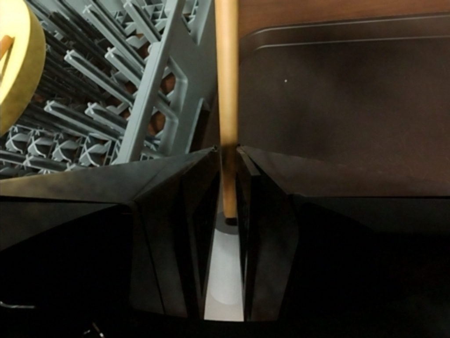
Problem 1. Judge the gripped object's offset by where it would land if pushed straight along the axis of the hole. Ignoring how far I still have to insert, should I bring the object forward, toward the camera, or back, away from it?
I should bring it back.
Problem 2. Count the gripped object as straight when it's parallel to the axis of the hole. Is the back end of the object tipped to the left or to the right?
left
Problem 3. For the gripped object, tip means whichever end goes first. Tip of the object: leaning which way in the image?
Right
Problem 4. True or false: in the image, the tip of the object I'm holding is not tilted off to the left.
True
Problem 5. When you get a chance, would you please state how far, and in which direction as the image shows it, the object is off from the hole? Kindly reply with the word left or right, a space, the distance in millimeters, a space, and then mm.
left 1.9 mm
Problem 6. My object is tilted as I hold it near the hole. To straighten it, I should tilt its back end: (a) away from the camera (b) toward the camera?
a
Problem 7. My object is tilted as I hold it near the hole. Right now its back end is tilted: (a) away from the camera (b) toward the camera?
b
